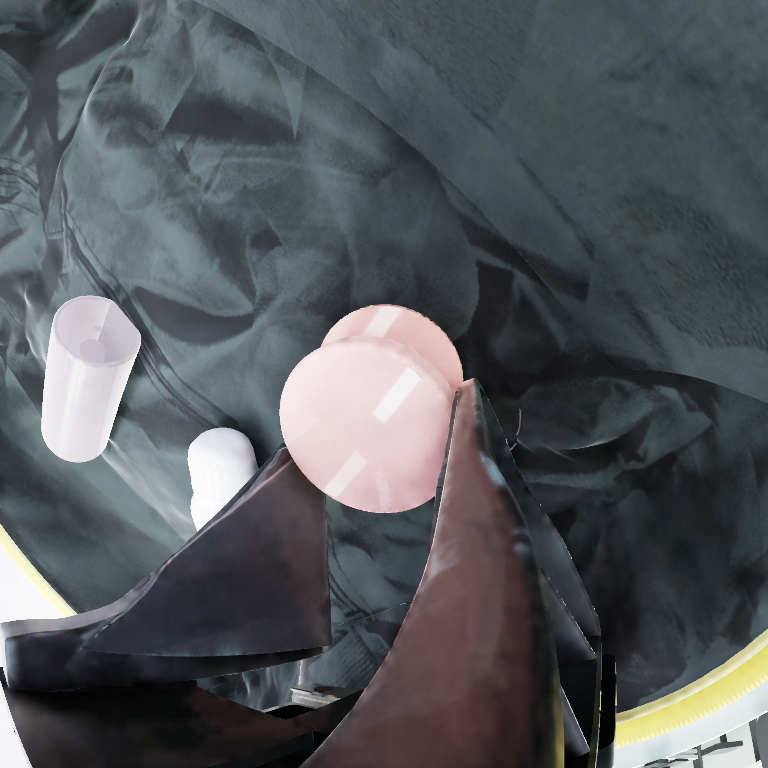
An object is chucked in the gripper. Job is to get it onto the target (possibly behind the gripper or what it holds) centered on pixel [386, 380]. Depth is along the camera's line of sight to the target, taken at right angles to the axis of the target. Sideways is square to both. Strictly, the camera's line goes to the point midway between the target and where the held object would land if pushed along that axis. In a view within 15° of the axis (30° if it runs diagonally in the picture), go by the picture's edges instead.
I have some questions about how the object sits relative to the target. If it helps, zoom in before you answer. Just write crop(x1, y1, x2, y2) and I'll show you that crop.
crop(210, 240, 490, 520)
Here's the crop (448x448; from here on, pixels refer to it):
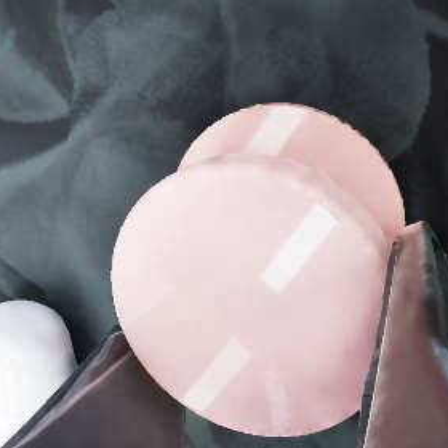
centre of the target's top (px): [283, 224]
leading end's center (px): [257, 296]
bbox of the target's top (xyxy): [170, 105, 404, 327]
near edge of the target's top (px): [342, 121]
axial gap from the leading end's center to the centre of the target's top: 30 mm
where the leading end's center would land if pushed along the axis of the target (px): [291, 235]
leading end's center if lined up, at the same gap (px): [246, 284]

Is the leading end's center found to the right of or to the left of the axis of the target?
right

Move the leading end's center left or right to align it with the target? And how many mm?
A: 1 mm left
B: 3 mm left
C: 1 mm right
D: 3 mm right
B

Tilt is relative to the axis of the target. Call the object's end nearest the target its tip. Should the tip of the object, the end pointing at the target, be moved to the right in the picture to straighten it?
No

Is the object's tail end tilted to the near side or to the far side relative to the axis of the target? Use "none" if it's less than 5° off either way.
none

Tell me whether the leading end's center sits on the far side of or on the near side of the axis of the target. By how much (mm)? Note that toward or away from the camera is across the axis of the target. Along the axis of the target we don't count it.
1 mm to the far side

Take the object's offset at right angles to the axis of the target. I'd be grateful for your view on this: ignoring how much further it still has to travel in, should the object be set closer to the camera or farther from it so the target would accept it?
closer
